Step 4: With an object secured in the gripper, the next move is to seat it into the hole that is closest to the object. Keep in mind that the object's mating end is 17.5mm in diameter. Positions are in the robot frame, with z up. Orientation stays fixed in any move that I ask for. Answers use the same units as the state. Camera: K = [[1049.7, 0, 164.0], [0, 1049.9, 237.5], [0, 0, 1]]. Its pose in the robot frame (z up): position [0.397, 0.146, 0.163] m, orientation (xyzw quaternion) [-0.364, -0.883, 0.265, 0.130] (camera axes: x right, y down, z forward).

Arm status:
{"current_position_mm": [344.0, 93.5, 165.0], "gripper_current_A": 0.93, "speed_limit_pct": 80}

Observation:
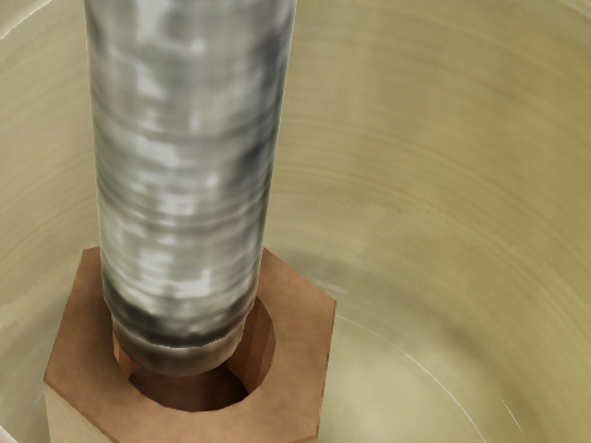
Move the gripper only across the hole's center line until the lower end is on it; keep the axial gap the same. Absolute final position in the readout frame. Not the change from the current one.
[343.3, 95.6, 165.0]

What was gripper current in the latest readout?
0.93 A
